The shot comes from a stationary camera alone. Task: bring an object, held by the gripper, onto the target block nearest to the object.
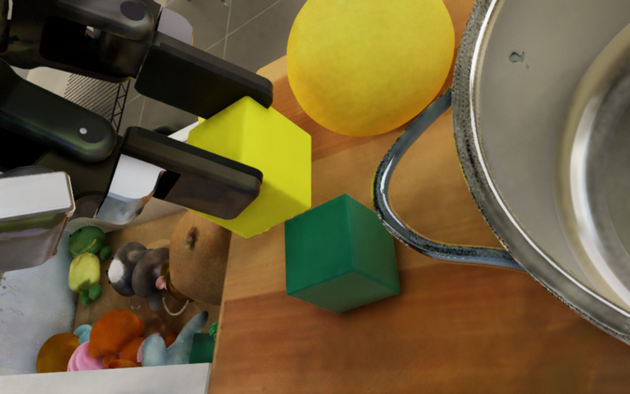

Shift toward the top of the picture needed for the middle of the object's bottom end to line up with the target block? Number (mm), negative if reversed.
-10.8

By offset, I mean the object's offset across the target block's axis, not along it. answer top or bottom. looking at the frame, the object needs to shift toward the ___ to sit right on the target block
bottom

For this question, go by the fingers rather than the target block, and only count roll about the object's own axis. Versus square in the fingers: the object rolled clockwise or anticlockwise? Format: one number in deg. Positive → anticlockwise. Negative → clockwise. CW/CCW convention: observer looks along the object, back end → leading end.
+5

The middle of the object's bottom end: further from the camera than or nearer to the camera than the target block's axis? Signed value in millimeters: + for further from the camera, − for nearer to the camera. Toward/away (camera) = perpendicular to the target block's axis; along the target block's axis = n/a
+8.9

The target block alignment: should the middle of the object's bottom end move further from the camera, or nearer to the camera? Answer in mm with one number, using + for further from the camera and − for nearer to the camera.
-8.9

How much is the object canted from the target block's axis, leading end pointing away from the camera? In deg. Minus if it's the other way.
-4

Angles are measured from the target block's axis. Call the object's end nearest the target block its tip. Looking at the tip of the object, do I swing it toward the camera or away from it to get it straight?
Away

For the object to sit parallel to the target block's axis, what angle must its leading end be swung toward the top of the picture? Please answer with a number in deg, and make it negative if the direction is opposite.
+1
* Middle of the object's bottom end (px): (279, 187)
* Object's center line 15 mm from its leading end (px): (246, 167)
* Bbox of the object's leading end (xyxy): [247, 135, 312, 240]
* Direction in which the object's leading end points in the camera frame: [0.66, 0.41, 0.62]
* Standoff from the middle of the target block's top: 18.2 mm
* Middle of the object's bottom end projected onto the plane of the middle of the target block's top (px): (314, 207)
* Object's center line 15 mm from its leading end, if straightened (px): (247, 169)
